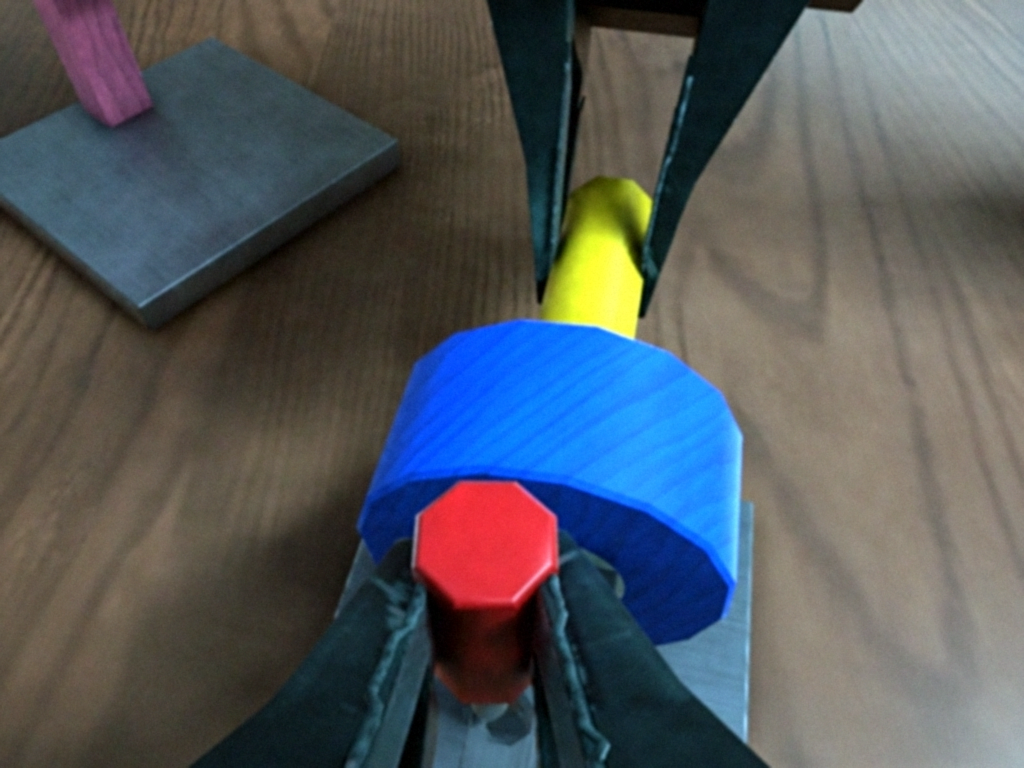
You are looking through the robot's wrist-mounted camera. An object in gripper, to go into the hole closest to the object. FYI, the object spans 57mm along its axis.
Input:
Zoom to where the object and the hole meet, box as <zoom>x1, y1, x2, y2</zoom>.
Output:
<zoom>440, 628, 580, 768</zoom>
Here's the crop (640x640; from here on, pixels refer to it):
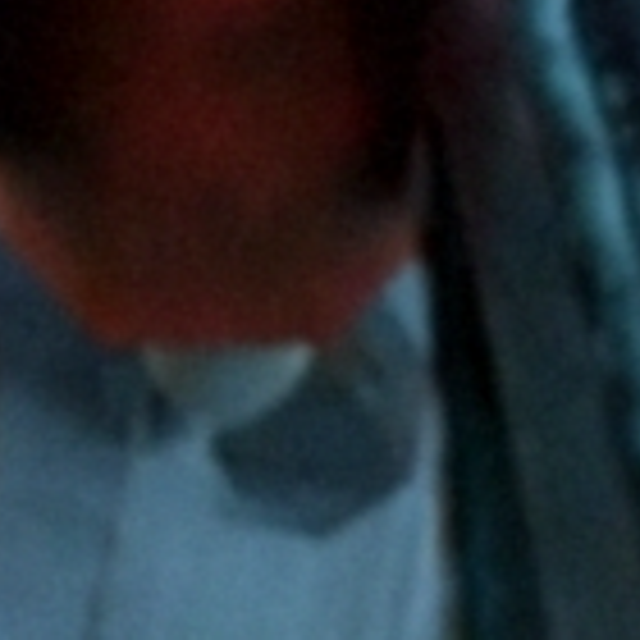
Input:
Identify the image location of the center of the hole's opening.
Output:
(298, 396)
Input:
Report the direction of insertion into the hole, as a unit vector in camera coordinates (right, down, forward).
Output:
[-0.01, 0.61, 0.79]
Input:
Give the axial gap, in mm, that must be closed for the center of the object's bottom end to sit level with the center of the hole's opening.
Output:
2 mm
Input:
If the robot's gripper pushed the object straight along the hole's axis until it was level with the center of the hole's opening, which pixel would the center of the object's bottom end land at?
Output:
(228, 408)
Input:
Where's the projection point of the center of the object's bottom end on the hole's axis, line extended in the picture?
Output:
(298, 378)
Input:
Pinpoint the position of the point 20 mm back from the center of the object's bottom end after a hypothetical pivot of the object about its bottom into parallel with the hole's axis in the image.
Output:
(217, 202)
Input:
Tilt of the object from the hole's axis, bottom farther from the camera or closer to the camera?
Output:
Closer
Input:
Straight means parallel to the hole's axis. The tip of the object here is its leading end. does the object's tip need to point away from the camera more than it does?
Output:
yes
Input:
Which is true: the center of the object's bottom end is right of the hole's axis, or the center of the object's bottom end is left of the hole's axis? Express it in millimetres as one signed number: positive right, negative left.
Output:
-2
